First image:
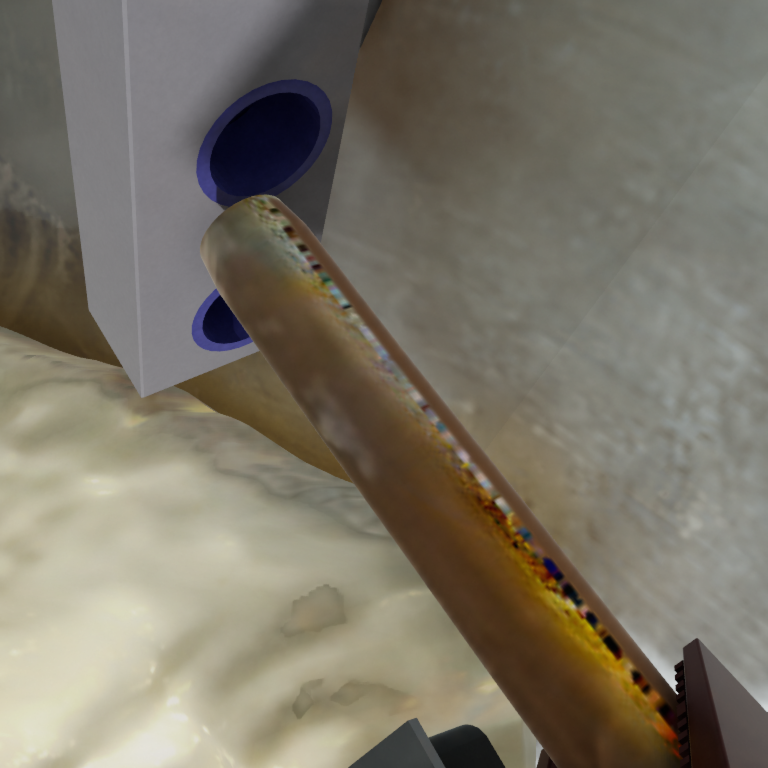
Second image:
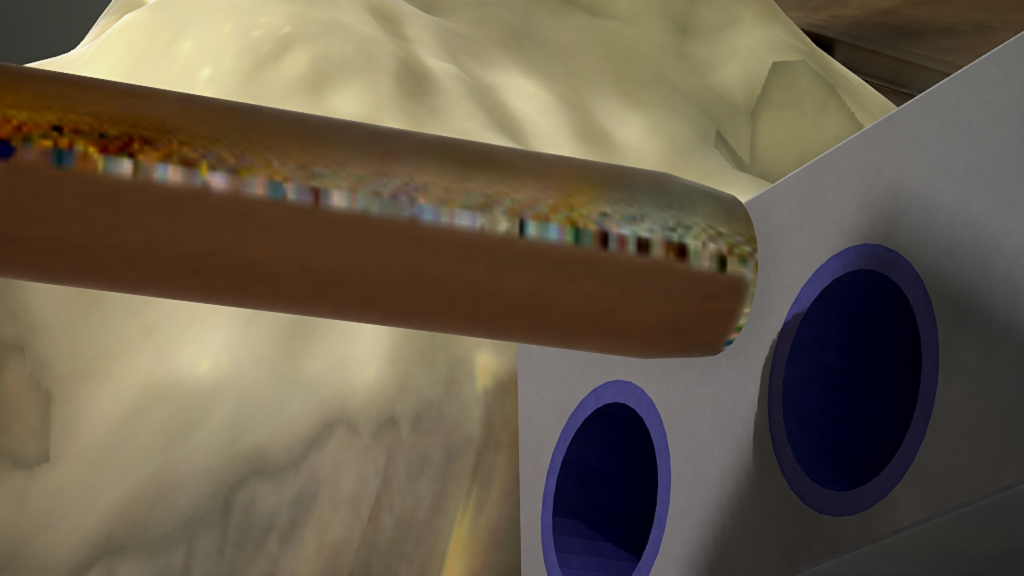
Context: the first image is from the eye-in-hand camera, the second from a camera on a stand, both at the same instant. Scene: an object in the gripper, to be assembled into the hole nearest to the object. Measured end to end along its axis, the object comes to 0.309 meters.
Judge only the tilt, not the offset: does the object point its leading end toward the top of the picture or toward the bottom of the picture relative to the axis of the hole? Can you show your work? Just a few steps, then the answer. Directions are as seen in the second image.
Leading end at (722, 277)
50 mm back along its center line: (414, 235)
If it were straight, that would be at (420, 215)
The difference has a component of 20.4 px toward the bottom of the picture
At about 7.3 px/mm, that's 20.4 / 7.3 = 2.8 mm
Its rear end leans asin(2.8 / 50) = 3° that way, so its leading end points toward the top of the picture
Answer: Up

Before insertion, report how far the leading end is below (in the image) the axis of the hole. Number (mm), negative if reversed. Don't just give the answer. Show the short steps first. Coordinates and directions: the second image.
Leading end at (722, 277), hole at (849, 381)
Gap along the axis ≈ 15.5 mm
Pushed straight in, it lands at (808, 295)
Its miss has a component of 76.1 px toward the top of the picture
Scale that way ≈ 6.82 px/mm
Offset = 76.1 / 6.82 = 11.2 mm
Answer: -11.2

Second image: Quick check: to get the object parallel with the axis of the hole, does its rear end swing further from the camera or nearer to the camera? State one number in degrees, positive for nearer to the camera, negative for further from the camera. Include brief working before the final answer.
If it were straight, the object would be seen about 57° from end-on
It's seen about 58° from end-on
Its rear end leans 58 - 57 = 1° further from the camera, so its leading end points nearer to the camera
Answer: 1

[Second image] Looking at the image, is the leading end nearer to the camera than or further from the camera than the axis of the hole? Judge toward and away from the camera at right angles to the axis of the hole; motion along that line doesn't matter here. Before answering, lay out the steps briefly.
The second image: leading end at (722, 277), hole at (849, 381)
The first image: leading end at (239, 226), hole at (267, 146)
Let g be the gap along the axis, d the offset away from the second image's camera, and s the offset downward in the second image
s ≈ -11.2 mm
In the second image it looks 20.7 mm out along the axis: 0.81 g + 0.59 d + 0.01 s = 20.7
In the first image it looks -18.0 mm across the axis (right is positive): -0.85 d + 0.53 s = -18.0
Solving: g = 15.4 mm, d = 14.2 mm
Answer: Further
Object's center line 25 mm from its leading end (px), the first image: (293, 297)
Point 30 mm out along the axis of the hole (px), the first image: (327, 224)
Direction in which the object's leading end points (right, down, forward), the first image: [-0.58, -0.75, 0.33]
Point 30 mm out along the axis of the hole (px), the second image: (675, 348)
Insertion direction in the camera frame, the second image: [0.86, 0.17, 0.47]
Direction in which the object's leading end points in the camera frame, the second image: [0.88, 0.12, 0.46]
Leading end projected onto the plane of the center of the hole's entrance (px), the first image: (210, 186)
